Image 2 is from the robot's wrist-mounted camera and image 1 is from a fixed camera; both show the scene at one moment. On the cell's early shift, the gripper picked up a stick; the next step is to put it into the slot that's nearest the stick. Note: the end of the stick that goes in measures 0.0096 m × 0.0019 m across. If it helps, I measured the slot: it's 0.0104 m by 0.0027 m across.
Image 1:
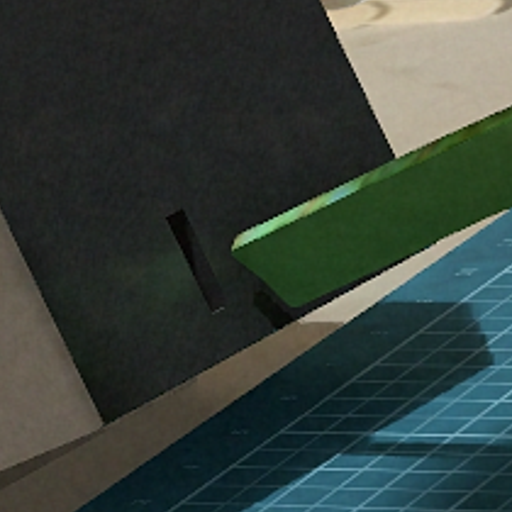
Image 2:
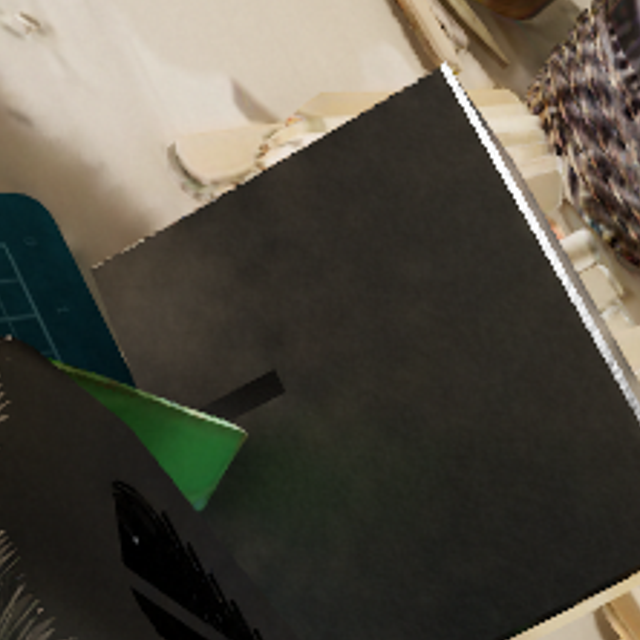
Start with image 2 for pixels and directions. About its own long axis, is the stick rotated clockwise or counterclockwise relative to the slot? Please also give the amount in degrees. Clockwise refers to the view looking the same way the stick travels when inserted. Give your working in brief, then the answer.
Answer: Across its leading end, its midline runs from [195, 507] to [243, 429]
Matched to the slot, that would run from [179, 487] to [259, 448]
So it's rolled about 33° counterclockwise
Answer: counterclockwise, 33°

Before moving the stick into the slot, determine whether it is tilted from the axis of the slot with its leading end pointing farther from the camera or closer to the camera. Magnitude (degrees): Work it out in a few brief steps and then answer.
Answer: Leading end at [219, 468]
10 mm back along its center line: [178, 458]
If it were straight, that would be at [176, 459]
The difference has a component of 0.7 px closer to the camera
At about 9.72 px/mm, that's 0.7 / 9.72 = 0.1 mm
Its back end leans asin(0.1 / 10) = 1° that way, so its leading end points farther from the camera
Answer: farther, 1°

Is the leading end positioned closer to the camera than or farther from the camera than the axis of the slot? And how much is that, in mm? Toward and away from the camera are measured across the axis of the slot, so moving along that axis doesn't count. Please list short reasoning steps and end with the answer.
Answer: Image 2: leading end at [219, 468], slot at [236, 403]
Image 1: leading end at [261, 274], slot at [197, 261]
Let g be the gap along the axis, d the offset away from image 2's camera, and s the offset downward in image 2
s ≈ 6.9 mm
In image 2 it looks -0.4 mm out along the axis: 0.4 g + 0.91 d - 0.06 s = -0.4
In image 1 it looks 5.2 mm out along the axis: 0.73 g - 0.42 d + 0.54 s = 5.2
Solving: g = 1.6 mm, d = -0.7 mm
Answer: closer, 0.7 mm

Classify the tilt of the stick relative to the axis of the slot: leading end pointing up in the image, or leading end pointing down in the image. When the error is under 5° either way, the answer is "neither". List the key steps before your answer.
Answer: Leading end at [219, 468]
10 mm back along its center line: [178, 458]
If it were straight, that would be at [176, 459]
The difference has a component of 2.0 px up in the image
At about 10.48 px/mm, that's 2.0 / 10.48 = 0.2 mm
Its back end leans asin(0.2 / 10) = 1° that way, so its leading end points down in the image
Answer: neither

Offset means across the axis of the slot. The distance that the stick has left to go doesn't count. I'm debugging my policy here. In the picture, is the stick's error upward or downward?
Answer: Downward

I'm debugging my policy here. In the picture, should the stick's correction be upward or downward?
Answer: Upward

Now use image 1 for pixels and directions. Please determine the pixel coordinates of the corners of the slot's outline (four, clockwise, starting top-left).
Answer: [165, 217], [182, 208], [229, 305], [212, 314]

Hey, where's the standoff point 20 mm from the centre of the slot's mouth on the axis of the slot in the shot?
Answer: [338, 198]

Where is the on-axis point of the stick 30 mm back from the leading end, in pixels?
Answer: [473, 175]

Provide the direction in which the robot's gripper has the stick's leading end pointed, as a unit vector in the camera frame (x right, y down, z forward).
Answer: [-0.65, 0.32, 0.68]

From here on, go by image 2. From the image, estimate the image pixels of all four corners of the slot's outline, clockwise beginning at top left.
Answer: [188, 413], [275, 368], [285, 392], [198, 437]

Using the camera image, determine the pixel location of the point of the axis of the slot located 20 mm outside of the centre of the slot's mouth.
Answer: [150, 375]

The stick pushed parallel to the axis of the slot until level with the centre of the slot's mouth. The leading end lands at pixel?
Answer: [225, 469]

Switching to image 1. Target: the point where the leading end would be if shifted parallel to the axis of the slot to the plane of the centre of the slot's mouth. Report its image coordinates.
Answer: [250, 278]
